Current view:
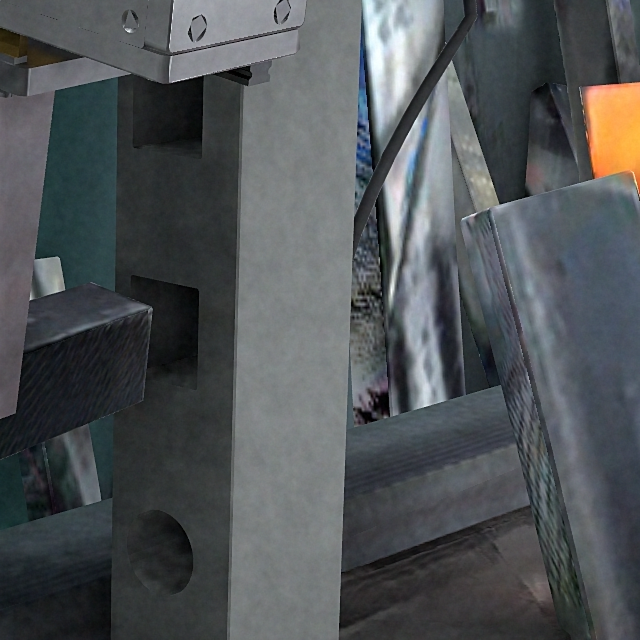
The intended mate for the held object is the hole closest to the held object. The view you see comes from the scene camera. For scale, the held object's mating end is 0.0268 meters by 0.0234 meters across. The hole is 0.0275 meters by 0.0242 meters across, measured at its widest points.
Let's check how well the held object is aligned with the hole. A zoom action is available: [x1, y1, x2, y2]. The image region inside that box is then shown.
[0, 140, 320, 460]
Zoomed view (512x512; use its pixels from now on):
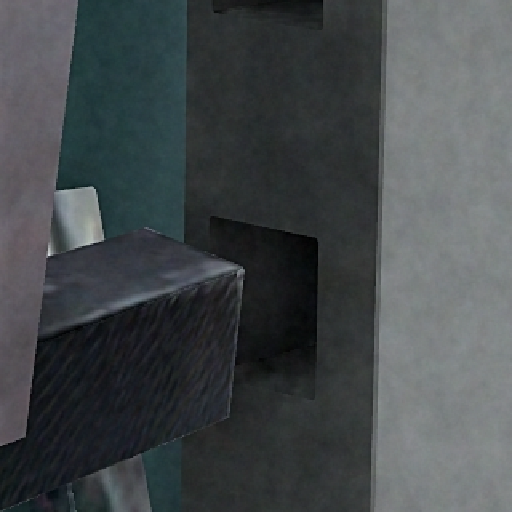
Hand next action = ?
Tilt the held object's back end 4° up in the image, pivoting on its leading end. Turn it 10° counterclockwise, as seen from its back end. Shift the held object 0.7 mm down in the image. Then guide it straight in.
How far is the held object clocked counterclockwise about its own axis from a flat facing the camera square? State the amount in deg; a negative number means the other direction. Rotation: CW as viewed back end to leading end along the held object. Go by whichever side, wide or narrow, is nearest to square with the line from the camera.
-34
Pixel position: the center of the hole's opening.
(261, 307)
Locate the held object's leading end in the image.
(189, 321)
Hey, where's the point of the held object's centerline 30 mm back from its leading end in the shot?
(59, 367)
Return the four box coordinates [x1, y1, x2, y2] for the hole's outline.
[206, 215, 318, 401]
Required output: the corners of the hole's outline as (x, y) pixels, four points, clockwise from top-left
(209, 215), (318, 238), (315, 401), (206, 374)
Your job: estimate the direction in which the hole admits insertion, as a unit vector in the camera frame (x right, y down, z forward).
[0.61, -0.16, 0.77]
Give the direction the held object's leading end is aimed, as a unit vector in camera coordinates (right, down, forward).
[0.61, -0.23, 0.76]
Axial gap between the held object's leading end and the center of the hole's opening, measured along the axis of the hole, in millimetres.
17.7 mm
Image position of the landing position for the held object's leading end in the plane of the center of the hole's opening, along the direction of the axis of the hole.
(261, 303)
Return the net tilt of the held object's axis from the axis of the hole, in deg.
4°
